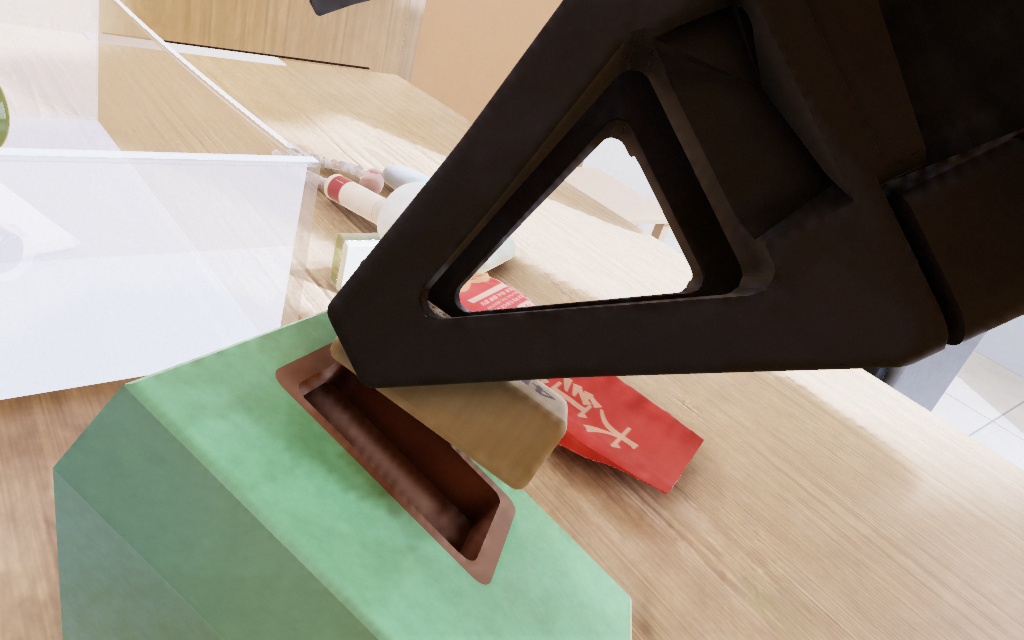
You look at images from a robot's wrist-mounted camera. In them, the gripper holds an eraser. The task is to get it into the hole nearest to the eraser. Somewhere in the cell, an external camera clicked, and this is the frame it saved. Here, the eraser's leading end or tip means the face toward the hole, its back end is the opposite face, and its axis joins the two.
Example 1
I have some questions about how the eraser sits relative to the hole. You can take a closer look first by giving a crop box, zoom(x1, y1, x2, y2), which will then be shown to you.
zoom(230, 220, 620, 610)
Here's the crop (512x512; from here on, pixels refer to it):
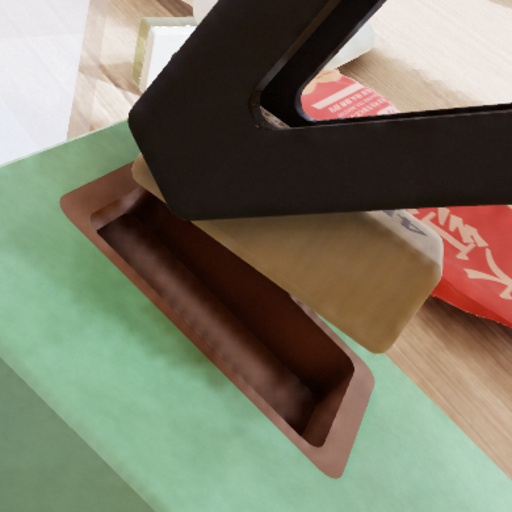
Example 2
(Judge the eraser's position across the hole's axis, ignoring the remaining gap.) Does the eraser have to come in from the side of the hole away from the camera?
Yes
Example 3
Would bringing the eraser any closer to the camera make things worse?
No
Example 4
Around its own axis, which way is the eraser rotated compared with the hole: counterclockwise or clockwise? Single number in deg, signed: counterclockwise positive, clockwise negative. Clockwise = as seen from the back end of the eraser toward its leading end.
-1
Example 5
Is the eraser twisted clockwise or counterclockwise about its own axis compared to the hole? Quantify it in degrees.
1° clockwise
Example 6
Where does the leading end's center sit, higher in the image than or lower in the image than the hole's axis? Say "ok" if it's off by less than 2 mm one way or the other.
ok
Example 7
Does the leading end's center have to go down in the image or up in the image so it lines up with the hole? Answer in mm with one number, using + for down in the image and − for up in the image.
+1.3
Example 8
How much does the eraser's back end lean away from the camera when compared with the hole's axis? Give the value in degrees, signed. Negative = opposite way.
+8
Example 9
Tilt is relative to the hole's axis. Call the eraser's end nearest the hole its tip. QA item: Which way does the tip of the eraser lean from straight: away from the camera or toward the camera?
The tip leans 8° toward the camera.
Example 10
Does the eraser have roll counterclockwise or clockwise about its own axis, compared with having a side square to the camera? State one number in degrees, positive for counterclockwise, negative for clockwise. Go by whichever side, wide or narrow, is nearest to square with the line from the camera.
-3
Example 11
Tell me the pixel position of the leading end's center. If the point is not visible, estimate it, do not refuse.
[269, 251]
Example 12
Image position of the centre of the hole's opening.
[234, 299]
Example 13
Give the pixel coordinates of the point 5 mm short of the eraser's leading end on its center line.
[290, 221]
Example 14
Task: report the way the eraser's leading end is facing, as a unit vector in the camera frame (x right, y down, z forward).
[-0.58, 0.81, 0.08]
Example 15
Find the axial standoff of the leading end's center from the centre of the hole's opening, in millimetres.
7.2
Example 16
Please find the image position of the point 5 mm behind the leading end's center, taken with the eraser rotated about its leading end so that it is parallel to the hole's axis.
[294, 226]
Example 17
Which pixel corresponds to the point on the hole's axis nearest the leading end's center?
[270, 263]
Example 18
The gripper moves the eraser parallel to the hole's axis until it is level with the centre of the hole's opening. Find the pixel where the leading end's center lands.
[234, 286]
